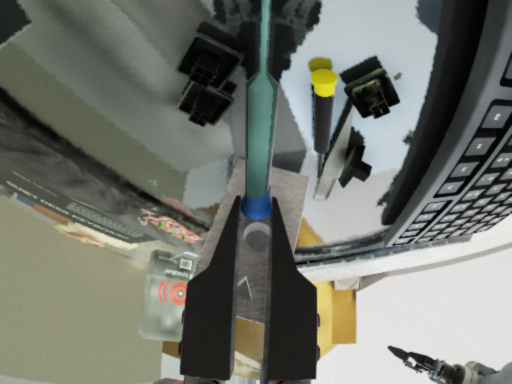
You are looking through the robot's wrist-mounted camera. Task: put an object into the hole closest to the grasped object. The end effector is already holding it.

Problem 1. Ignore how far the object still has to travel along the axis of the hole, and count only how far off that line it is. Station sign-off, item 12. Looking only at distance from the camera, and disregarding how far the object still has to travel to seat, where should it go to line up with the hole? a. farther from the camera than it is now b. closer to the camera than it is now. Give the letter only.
b
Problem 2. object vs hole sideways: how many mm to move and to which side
1.7 mm, right
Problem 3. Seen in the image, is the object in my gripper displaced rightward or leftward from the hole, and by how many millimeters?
Leftward, 1.7 mm
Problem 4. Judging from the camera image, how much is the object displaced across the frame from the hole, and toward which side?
1.7 mm toward the left
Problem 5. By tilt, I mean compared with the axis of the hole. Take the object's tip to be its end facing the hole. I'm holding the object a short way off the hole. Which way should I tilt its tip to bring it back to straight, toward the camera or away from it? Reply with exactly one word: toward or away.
away
